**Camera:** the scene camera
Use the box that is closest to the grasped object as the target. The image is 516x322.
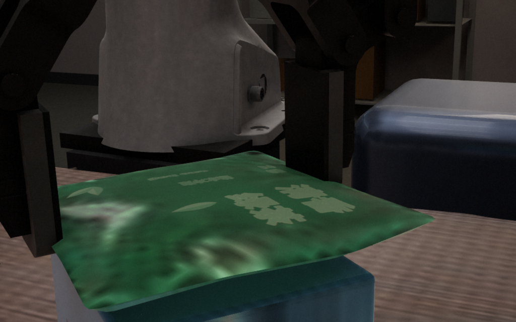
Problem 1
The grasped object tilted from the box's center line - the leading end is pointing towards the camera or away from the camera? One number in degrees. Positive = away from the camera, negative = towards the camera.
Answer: -1.8
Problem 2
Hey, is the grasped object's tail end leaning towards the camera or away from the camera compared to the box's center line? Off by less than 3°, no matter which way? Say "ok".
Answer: ok
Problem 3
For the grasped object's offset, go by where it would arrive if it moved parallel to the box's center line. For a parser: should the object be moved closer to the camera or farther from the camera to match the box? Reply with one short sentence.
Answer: It should be moved farther from the camera.
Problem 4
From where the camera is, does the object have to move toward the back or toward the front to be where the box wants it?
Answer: back
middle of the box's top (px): (196, 246)
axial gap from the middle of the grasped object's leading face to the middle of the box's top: 10.1 mm
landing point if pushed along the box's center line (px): (205, 252)
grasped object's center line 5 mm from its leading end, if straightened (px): (203, 201)
